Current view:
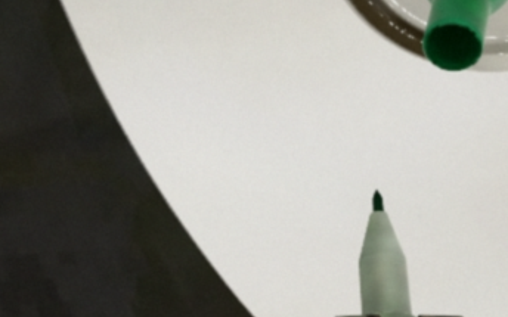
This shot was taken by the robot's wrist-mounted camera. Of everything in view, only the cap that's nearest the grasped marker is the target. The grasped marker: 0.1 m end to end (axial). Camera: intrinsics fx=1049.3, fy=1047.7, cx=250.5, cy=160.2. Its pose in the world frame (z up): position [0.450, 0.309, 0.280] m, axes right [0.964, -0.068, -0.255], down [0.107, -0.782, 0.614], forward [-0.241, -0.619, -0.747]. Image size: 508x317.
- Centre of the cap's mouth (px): (452, 47)
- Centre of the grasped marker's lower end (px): (376, 188)
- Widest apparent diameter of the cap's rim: 53 px
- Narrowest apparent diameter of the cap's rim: 44 px
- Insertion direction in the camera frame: [0.26, -0.61, 0.75]
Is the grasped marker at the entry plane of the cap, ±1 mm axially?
No
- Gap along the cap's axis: 18.1 mm
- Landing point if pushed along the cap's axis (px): (392, 128)
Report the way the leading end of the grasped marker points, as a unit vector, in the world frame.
[-0.23, 0.43, -0.88]
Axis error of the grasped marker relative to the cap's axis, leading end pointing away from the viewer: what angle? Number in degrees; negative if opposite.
-24
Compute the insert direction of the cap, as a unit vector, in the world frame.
[0.00, 0.00, -1.00]
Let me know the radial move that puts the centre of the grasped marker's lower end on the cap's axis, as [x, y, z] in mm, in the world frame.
[10.5, 19.5, 0.0]
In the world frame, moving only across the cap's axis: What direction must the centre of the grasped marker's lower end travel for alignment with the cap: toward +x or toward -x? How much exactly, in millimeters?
+x, 10.5 mm
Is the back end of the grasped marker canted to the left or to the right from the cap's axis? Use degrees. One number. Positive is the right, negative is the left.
17
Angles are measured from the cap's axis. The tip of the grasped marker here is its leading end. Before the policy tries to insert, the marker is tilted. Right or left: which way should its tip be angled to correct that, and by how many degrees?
Right, 17 degrees
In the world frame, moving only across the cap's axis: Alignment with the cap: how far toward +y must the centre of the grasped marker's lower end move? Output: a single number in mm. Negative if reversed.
19.5
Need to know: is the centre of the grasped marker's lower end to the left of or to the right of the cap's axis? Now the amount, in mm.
Left, 7.3 mm
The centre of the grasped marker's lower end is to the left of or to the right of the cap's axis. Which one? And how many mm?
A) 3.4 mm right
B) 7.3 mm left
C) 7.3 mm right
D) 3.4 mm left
B
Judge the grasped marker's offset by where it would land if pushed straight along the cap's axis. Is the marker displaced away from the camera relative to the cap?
Yes
